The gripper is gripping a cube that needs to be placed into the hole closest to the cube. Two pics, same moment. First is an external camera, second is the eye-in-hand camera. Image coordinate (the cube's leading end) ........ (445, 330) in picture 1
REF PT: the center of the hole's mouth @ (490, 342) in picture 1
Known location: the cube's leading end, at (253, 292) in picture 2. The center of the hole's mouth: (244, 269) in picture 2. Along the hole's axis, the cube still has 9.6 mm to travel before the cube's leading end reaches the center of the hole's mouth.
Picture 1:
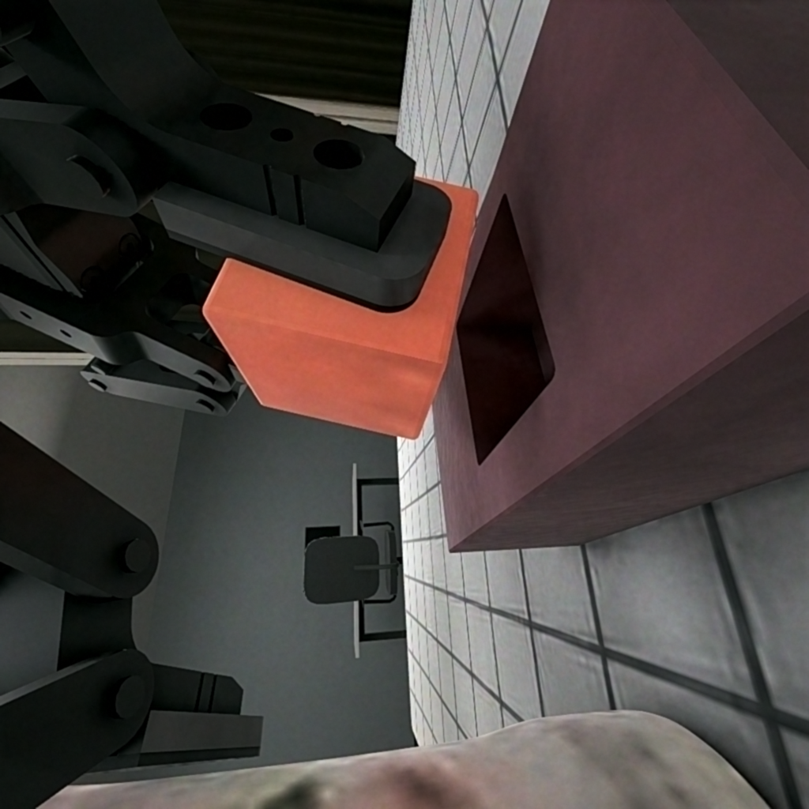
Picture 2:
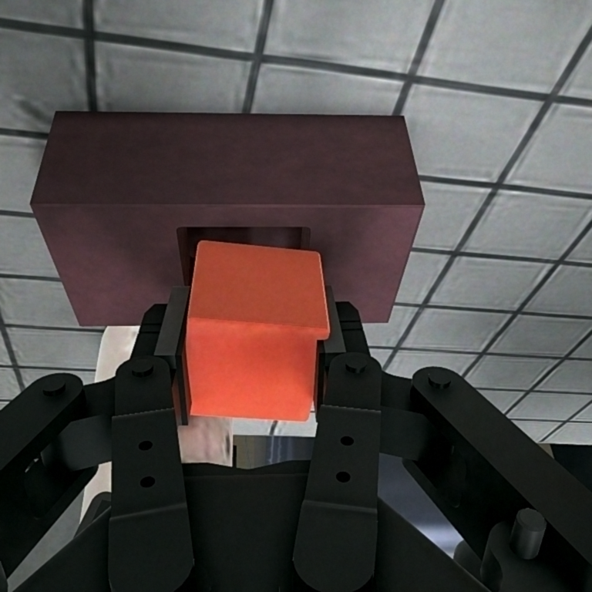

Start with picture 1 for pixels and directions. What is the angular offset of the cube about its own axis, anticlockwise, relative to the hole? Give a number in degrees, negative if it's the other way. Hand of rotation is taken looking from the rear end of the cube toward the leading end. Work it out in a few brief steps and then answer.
Across its leading end, its midline runs from (428, 414) to (460, 259)
Matched to the hole, that would run from (430, 410) to (458, 266)
So it's rolled about 6° clockwise
Answer: -6
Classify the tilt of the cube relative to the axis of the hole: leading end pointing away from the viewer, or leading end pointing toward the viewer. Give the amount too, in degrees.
10° toward
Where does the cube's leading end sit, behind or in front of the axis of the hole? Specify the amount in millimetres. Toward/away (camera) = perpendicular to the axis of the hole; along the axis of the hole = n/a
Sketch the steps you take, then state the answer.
Picture 1: leading end at (445, 330), hole at (490, 342)
Picture 2: leading end at (253, 292), hole at (244, 269)
Let g be the gap along the axis, d the offset away from picture 1's camera, and s the offset downward in picture 1
s ≈ -2.1 mm
In picture 1 it looks 8.4 mm out along the axis: 0.94 g + 0.34 d = 8.4
In picture 2 it looks 2.7 mm across the axis (right is positive): -0.8 d - 0.6 s = 2.7
Solving: g = 9.6 mm, d = -1.8 mm
Answer: 1.8 mm in front
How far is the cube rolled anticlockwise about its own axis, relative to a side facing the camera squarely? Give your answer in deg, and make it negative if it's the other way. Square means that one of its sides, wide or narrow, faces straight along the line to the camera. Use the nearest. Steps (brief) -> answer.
Across its leading end, its midline runs from (428, 414) to (460, 259)
Square to the camera, that would run from (424, 418) to (469, 234)
So it's rolled about 34° anticlockwise
Answer: +34
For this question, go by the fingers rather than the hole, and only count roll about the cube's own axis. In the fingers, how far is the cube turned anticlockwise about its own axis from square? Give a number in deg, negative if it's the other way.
-7
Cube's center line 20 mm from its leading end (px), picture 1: (344, 307)
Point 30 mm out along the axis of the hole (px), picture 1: (338, 339)
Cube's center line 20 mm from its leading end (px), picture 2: (253, 336)
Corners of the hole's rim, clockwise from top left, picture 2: (175, 226), (311, 226), (302, 304), (187, 305)
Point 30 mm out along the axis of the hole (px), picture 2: (245, 351)
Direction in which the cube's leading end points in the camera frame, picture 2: [-0.05, -0.62, 0.78]
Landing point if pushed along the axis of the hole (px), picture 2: (253, 268)
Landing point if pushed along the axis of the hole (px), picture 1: (493, 331)
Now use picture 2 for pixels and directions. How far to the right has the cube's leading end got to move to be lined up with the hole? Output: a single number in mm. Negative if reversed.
-2.7
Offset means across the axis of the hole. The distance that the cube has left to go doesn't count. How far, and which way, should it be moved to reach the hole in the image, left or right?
2.7 mm left
